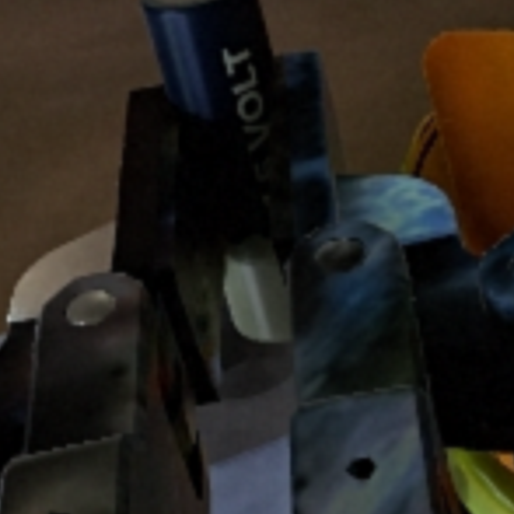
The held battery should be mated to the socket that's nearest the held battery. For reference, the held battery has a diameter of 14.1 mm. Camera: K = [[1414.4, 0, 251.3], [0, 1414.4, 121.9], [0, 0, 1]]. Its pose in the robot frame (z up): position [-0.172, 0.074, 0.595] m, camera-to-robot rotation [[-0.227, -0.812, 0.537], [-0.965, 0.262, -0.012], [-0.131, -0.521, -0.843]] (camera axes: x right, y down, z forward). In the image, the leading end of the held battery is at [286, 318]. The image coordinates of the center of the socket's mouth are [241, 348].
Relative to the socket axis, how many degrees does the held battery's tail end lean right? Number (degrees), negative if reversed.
0
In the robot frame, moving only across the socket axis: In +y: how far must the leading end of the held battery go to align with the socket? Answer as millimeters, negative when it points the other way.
7
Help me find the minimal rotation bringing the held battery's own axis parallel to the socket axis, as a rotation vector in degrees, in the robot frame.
[0, -5, 0]
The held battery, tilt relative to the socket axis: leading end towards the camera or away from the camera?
towards
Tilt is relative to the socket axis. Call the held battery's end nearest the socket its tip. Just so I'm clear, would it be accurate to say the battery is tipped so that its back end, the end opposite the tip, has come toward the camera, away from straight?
No
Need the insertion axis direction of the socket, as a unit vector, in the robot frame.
[-0.43, 0.00, -0.90]
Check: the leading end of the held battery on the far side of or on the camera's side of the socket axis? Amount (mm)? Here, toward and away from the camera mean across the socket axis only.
0 mm
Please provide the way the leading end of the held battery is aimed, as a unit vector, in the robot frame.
[-0.51, 0.00, -0.86]
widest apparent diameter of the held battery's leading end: 102 px
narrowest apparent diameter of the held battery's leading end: 59 px
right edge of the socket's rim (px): [310, 328]
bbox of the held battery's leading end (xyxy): [237, 288, 336, 350]
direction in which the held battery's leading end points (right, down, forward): [0.23, 0.86, 0.45]
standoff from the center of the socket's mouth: 3 mm
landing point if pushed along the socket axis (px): [290, 332]
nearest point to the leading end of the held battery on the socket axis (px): [237, 334]
